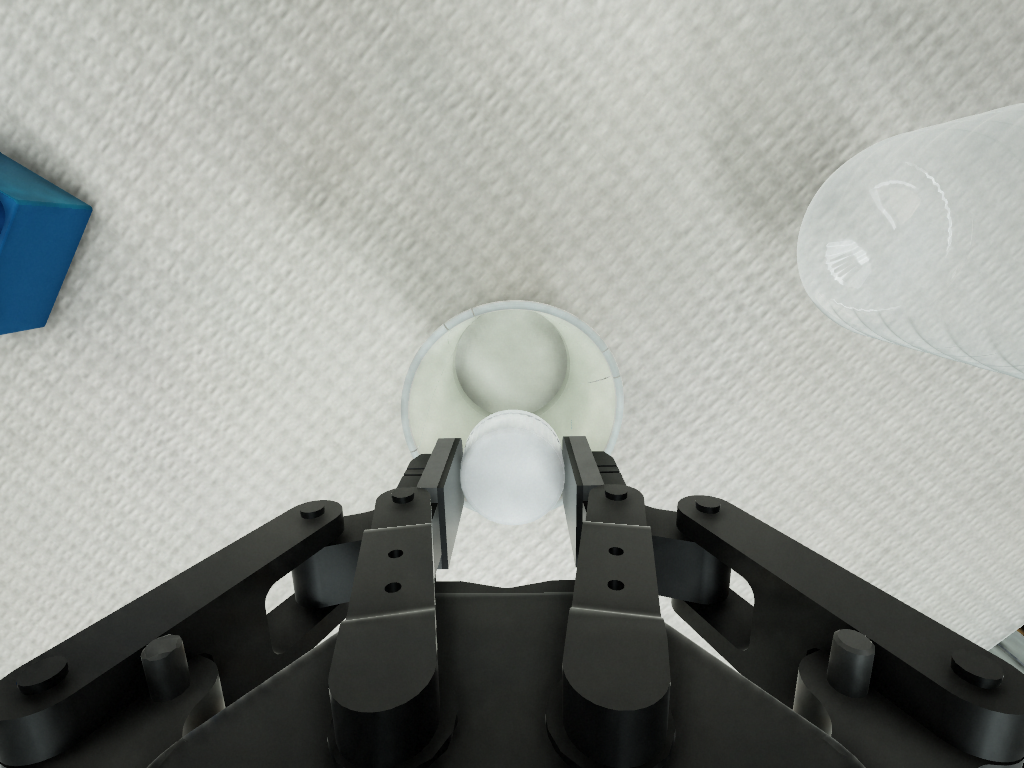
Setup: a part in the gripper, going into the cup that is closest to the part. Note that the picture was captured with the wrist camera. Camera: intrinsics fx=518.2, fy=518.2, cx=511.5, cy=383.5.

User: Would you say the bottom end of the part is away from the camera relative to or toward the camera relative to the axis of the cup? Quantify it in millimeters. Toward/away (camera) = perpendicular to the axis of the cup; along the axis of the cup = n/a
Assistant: away, 13.5 mm

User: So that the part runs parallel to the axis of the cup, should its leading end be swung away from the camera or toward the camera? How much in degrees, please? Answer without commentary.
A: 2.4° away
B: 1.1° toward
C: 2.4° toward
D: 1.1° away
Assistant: C

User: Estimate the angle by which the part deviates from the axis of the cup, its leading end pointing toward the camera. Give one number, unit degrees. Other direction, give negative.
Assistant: -2.4
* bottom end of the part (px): (513, 456)
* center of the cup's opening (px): (514, 416)
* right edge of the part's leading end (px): (562, 455)
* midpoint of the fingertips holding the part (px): (512, 475)
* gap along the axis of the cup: 1.1 mm
